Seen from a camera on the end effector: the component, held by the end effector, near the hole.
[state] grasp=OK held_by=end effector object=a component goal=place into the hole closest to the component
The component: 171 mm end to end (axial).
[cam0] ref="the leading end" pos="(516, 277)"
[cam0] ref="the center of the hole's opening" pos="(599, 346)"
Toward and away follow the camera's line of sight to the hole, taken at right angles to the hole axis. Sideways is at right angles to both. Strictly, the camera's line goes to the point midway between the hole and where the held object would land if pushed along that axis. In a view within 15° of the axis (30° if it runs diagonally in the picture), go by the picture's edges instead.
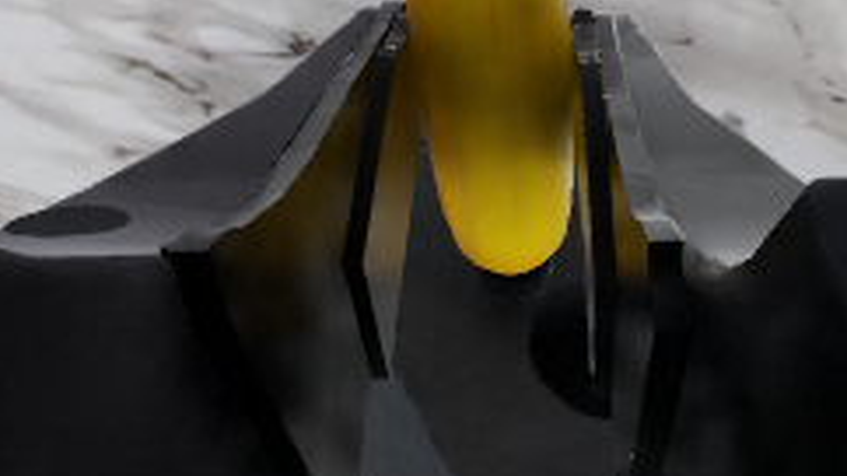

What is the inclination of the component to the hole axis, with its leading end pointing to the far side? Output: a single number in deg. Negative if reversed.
9.1

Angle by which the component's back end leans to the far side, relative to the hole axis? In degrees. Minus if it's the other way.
-9.1

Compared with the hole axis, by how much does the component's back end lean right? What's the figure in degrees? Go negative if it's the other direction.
-13.9
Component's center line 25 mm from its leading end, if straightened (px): (555, 186)

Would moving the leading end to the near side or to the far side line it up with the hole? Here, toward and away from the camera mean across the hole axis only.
Near side

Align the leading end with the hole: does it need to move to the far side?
No
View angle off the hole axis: 32.9 degrees
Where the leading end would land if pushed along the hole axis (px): (511, 287)
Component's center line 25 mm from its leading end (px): (507, 189)
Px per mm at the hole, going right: 6.3
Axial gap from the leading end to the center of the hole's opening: 3.2 mm
